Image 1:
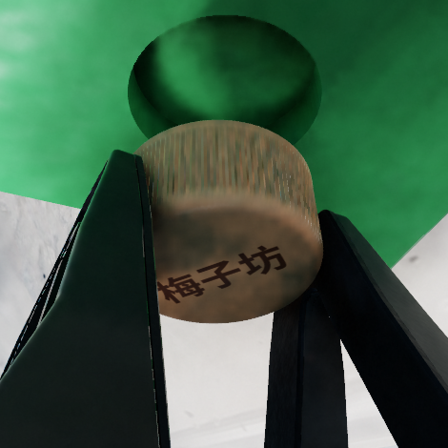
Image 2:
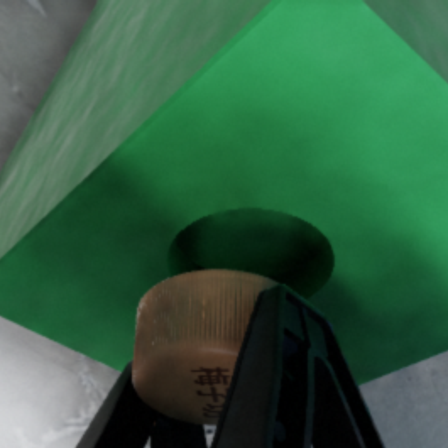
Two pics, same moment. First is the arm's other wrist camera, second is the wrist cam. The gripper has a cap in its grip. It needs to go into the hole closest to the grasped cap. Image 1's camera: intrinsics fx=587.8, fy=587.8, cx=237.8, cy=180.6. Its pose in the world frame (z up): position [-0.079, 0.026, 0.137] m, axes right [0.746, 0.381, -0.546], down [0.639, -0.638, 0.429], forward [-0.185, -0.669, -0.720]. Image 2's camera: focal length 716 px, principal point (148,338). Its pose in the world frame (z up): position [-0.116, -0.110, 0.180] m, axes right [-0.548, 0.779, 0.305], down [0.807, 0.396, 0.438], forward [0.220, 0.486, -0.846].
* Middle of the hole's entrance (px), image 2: (249,265)
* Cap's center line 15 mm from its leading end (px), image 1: (218,271)
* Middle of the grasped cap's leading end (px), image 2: (220,318)
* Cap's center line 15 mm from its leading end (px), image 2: (217,392)

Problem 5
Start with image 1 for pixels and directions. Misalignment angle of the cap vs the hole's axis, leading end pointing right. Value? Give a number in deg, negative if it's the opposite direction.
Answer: -1

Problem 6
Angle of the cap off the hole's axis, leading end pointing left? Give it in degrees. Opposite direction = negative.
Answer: 1
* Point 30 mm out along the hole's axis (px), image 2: (245,401)
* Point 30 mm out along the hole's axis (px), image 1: (229,245)
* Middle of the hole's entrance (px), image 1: (225,100)
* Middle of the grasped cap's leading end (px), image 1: (216,193)

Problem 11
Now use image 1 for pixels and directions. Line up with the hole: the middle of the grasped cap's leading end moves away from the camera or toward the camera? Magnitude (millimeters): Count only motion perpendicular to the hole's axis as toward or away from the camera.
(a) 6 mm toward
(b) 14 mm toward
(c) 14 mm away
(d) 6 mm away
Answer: a

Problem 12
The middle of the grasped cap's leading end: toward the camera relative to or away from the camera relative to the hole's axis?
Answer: Away
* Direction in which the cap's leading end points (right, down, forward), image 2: [0.08, -0.86, 0.51]
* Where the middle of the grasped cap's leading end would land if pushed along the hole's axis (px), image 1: (215,127)

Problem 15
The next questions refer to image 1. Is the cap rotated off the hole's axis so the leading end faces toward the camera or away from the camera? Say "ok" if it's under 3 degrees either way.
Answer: ok

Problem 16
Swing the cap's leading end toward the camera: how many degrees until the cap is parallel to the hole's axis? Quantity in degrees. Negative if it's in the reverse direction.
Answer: 2

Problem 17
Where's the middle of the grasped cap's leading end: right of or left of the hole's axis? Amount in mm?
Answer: Left, 2 mm

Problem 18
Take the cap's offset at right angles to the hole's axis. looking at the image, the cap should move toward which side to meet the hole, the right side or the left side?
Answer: the right side
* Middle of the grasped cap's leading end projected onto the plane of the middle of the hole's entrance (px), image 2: (223,252)
